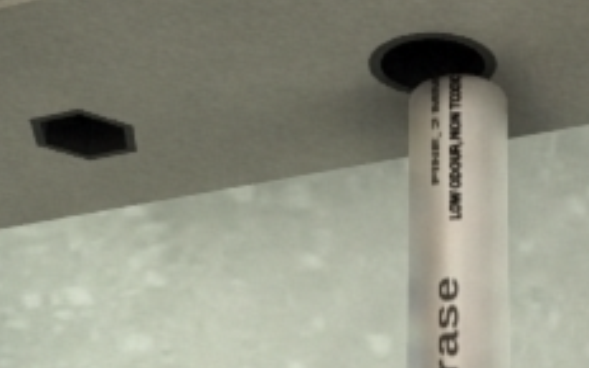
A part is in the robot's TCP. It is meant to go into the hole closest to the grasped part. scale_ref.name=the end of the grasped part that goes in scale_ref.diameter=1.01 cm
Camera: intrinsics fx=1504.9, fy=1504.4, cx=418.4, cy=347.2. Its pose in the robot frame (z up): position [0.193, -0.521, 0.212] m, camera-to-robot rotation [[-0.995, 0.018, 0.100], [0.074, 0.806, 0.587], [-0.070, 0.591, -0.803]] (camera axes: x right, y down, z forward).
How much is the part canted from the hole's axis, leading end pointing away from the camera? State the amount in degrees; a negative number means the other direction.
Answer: -1
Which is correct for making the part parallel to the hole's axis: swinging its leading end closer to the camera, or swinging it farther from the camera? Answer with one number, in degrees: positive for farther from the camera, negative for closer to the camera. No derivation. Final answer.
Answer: 1
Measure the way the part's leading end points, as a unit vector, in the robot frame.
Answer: [0.01, -0.59, -0.81]
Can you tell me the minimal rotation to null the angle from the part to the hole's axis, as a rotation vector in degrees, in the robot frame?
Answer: [1, 0, 0]
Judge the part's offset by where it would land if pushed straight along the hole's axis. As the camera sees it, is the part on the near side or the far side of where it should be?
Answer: the far side
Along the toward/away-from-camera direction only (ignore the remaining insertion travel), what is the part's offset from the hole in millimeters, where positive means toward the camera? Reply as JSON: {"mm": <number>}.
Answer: {"mm": -2.4}
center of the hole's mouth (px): (432,65)
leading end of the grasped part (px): (458,94)
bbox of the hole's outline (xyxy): [380, 38, 484, 90]
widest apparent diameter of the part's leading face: 97 px
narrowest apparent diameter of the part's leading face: 45 px
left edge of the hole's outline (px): (380,65)
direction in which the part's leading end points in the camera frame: [0.01, -0.95, 0.30]
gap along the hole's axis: 2.0 mm
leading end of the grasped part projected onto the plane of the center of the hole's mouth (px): (458,76)
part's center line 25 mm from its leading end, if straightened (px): (456,319)
